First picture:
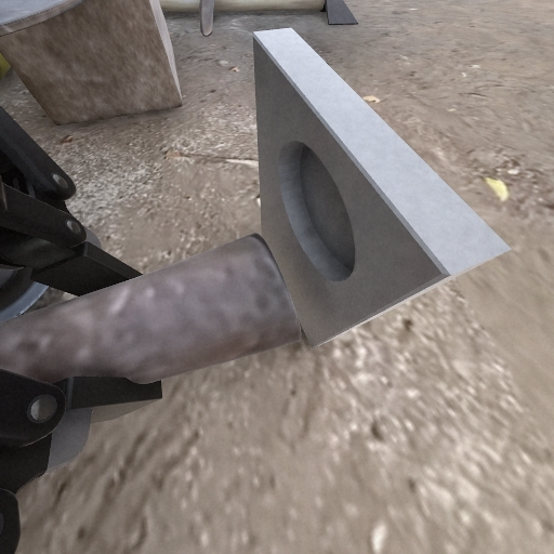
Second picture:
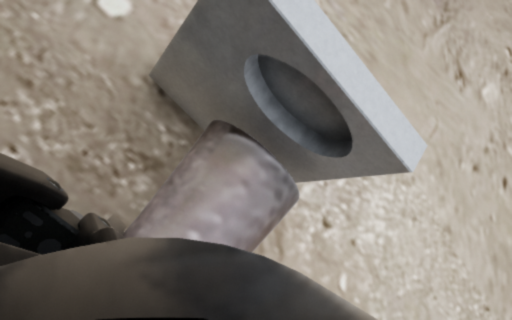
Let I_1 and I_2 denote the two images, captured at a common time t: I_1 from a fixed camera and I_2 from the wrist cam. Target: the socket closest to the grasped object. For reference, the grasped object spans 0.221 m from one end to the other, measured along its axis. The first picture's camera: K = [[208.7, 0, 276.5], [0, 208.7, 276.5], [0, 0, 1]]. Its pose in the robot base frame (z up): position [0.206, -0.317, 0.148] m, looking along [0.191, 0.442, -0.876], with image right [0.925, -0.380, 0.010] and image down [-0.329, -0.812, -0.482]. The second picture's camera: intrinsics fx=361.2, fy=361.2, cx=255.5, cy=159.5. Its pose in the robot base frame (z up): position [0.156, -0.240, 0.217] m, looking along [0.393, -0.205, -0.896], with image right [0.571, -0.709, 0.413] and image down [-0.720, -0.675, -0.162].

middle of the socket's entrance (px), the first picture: (308, 213)
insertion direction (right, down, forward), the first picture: [0.92, -0.33, 0.19]
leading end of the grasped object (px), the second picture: (254, 161)
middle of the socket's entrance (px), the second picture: (295, 110)

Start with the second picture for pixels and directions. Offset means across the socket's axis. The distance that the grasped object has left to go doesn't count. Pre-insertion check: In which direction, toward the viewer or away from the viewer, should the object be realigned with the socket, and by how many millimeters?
Toward the viewer, 33.7 mm
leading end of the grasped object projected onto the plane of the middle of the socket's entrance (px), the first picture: (305, 273)
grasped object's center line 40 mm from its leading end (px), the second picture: (202, 226)
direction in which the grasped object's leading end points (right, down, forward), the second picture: [0.58, -0.72, 0.38]
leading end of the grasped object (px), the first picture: (276, 283)
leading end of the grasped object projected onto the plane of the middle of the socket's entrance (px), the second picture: (272, 139)
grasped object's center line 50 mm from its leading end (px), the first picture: (170, 321)
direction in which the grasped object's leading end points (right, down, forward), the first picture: [0.93, -0.33, 0.18]
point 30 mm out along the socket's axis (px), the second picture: (254, 162)
